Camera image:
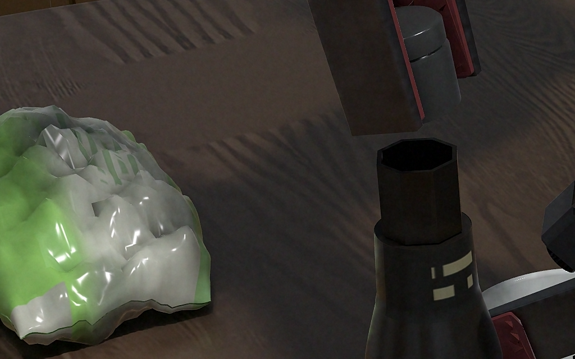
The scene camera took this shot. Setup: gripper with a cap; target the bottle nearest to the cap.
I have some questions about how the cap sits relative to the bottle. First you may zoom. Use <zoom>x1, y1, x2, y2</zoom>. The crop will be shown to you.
<zoom>310, 50, 500, 240</zoom>
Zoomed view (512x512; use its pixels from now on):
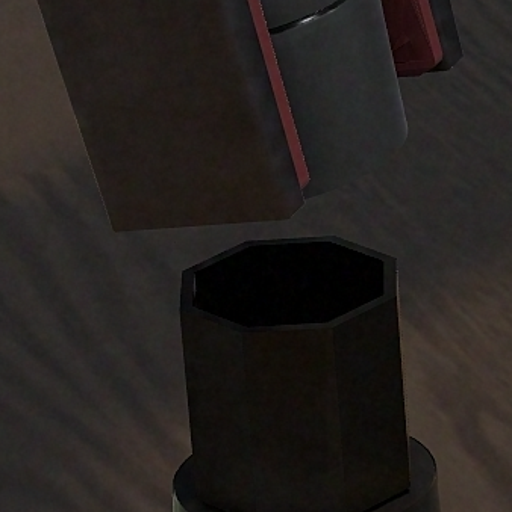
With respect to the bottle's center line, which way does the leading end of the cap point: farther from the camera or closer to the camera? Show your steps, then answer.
Leading end at (267, 157)
10 mm back along its center line: (248, 72)
If it were straight, that would be at (260, 73)
The difference has a component of 2.1 px farther from the camera
At about 3.61 px/mm, that's 2.1 / 3.61 = 0.6 mm
Its rear end leans asin(0.6 / 10) = 3° that way, so its leading end points closer to the camera
Answer: closer
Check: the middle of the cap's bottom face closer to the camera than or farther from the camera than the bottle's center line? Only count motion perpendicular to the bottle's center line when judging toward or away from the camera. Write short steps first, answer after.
Leading end at (267, 157), bottle at (287, 283)
Gap along the axis ≈ 18.2 mm
Pushed straight on, it lands at (279, 306)
Its miss has a component of 22.9 px closer to the camera
Scale that way ≈ 3.82 px/mm
Offset = 22.9 / 3.82 = 6.0 mm
Answer: closer
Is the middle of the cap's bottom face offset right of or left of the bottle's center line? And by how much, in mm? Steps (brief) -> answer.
Leading end at (267, 157), bottle at (287, 283)
Gap along the axis ≈ 18.2 mm
Pushed straight on, it lands at (279, 306)
Its miss has a component of 9.9 px left
Scale that way ≈ 9.05 px/mm
Offset = 9.9 / 9.05 = 1.1 mm
Answer: left, 1.1 mm
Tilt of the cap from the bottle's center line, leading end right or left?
right
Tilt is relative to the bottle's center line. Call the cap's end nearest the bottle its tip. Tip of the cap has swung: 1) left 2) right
2
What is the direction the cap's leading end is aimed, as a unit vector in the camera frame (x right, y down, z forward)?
[0.22, 0.90, 0.36]
